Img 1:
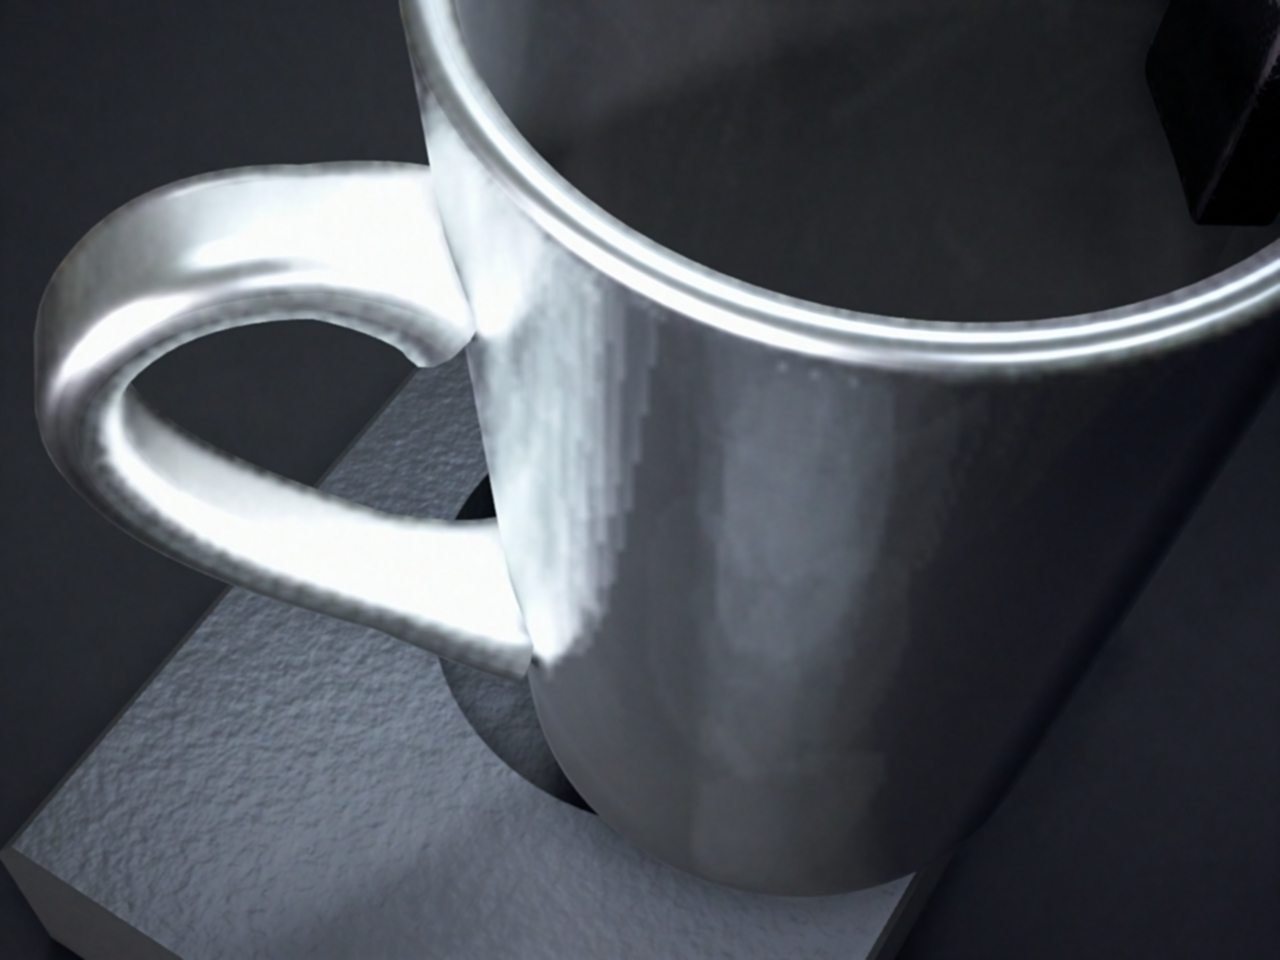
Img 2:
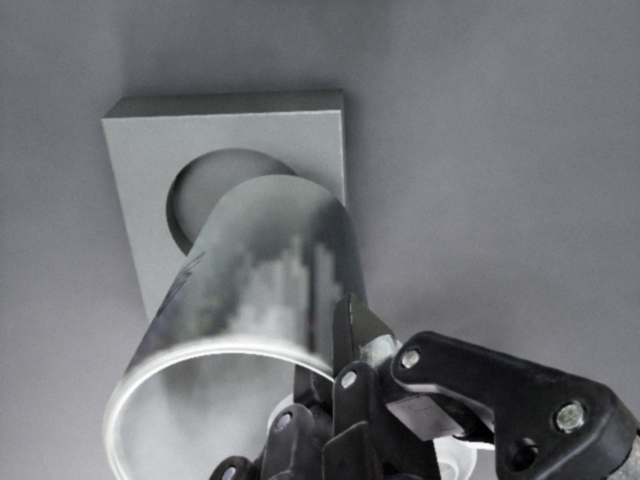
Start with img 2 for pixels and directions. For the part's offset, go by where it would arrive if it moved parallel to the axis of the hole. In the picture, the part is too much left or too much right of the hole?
Too much right
